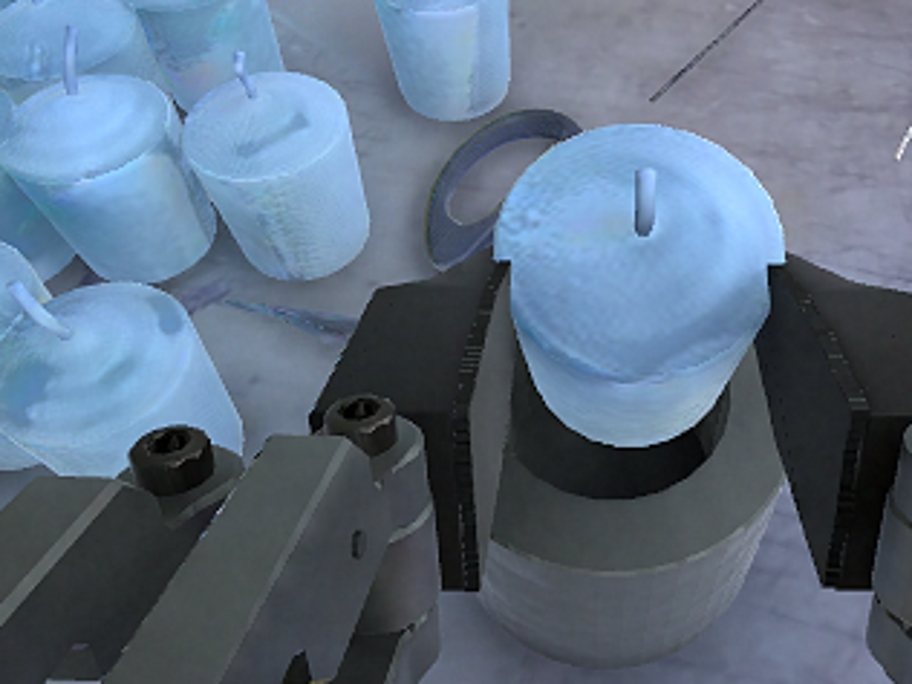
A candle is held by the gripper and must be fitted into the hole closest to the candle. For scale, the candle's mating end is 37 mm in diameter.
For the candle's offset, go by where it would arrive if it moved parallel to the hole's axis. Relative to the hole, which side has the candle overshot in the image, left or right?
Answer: Right

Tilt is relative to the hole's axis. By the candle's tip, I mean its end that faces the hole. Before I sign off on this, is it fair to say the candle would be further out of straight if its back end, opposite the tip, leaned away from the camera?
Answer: No

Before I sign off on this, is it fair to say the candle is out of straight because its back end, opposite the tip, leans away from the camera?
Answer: No

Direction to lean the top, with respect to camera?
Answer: Away from the camera.

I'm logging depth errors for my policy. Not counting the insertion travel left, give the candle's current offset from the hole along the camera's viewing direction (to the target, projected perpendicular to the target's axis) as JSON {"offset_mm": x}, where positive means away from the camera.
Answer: {"offset_mm": 4.6}

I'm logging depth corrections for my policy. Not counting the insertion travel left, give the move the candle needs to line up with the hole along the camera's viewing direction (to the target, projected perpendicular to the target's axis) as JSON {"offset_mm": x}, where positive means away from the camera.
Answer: {"offset_mm": -4.6}

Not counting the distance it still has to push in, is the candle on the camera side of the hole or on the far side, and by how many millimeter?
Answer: On the far side, 4.6 mm.
